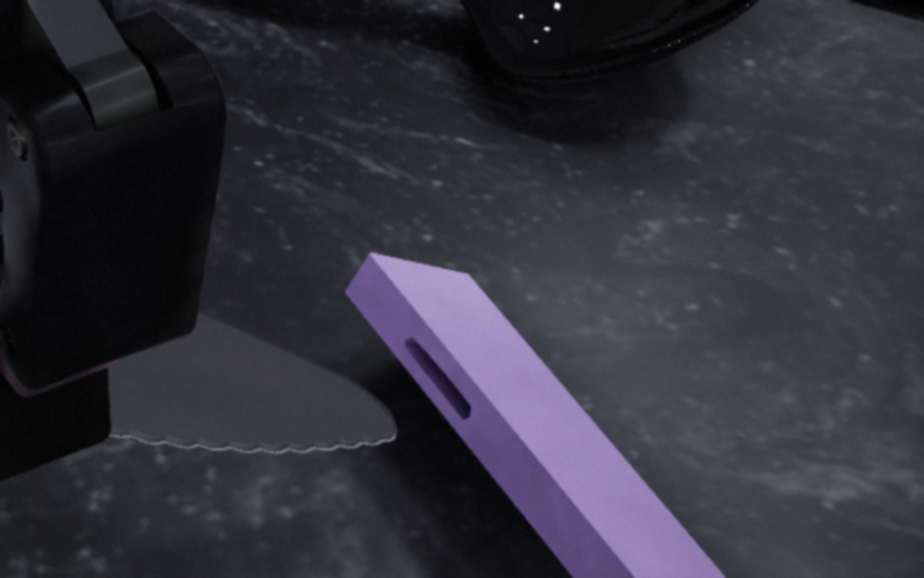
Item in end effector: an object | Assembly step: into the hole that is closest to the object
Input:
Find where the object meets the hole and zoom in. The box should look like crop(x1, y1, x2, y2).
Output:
crop(40, 28, 590, 578)
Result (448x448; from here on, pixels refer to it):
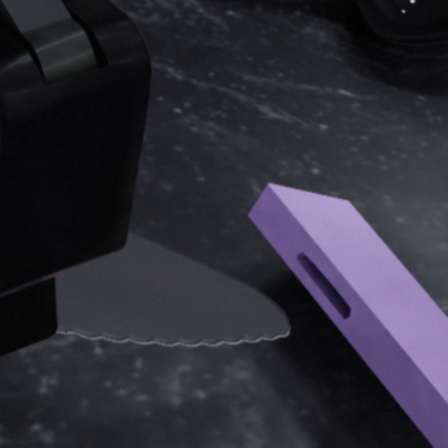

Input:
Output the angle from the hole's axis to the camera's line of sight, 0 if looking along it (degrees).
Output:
44

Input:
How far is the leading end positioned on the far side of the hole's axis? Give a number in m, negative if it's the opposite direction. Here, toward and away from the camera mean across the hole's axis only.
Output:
0.0029

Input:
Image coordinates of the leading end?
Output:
[284, 312]

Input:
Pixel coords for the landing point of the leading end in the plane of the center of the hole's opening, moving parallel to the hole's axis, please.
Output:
[309, 316]

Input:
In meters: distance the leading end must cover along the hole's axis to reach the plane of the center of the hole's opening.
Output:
0.0087 m

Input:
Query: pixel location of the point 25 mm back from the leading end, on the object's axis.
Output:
[208, 300]

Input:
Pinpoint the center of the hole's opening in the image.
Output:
[323, 284]

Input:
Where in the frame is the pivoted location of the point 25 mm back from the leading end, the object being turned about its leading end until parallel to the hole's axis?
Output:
[209, 300]
